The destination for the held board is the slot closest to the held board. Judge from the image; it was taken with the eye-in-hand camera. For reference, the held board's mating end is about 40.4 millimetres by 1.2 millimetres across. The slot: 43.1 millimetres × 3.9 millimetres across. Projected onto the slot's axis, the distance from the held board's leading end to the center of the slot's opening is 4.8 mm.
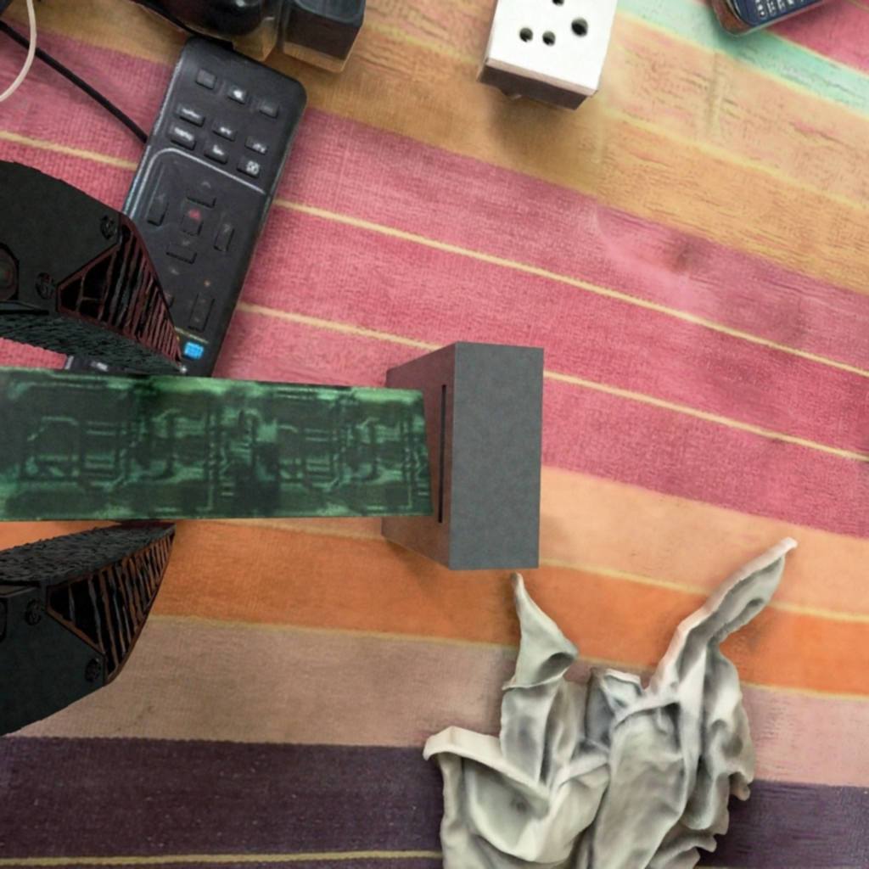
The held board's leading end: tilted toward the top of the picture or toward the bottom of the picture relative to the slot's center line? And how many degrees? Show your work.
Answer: Leading end at [427, 451]
50 mm back along its center line: [263, 448]
If it were straight, that would be at [261, 447]
The difference has a component of 1.1 px toward the bottom of the picture
At about 3.51 px/mm, that's 1.1 / 3.51 = 0.3 mm
Its tail end leans asin(0.3 / 50) = 0° that way
So: 0 deg
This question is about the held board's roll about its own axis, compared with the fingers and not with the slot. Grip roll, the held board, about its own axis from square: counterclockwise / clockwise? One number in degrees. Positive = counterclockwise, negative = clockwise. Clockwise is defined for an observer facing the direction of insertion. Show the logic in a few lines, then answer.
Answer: Across its leading end, its midline runs from [421, 390] to [433, 515]
Square in the fingers, that would run from [429, 386] to [425, 516]
So it's rolled about 18° counterclockwise
So: 18
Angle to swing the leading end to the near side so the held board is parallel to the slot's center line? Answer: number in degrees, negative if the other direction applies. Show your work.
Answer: If it were straight, the held board would be seen about 73° from end-on
It's seen about 68° from end-on
Its tail end leans 73 - 68 = 5° to the near side, so its leading end points to the far side
So: 5
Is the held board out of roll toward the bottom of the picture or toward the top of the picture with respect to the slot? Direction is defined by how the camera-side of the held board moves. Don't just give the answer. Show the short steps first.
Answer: Across its leading end, its midline runs from [421, 390] to [433, 515]
Matched to the slot, that would run from [429, 386] to [426, 517]
So it's rolled about 17° toward the top of the picture
So: up
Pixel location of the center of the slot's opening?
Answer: [442, 453]
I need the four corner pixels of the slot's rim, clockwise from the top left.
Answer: [442, 385], [446, 384], [442, 523], [438, 522]
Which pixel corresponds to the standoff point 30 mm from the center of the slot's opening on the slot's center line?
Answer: [346, 450]
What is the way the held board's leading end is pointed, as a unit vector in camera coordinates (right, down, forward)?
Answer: [0.92, 0.03, 0.38]
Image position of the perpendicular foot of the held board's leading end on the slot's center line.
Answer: [427, 453]
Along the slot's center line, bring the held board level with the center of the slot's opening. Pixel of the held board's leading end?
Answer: [442, 452]
